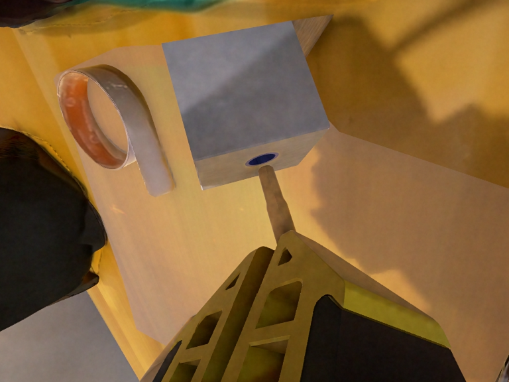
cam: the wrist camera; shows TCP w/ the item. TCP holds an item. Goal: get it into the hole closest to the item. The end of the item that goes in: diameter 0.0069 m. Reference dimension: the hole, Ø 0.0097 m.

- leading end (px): (265, 168)
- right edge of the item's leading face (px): (272, 166)
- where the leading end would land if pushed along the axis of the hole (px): (262, 159)

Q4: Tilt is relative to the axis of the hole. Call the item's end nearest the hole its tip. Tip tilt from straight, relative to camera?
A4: 13° away from the camera.
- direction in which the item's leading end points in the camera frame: [-0.25, -0.88, 0.39]
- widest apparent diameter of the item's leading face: 16 px
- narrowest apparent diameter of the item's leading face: 7 px

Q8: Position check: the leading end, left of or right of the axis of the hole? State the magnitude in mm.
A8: 0.1 mm right
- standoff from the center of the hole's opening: 3.4 mm
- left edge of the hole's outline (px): (248, 164)
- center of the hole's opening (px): (262, 159)
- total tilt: 13°
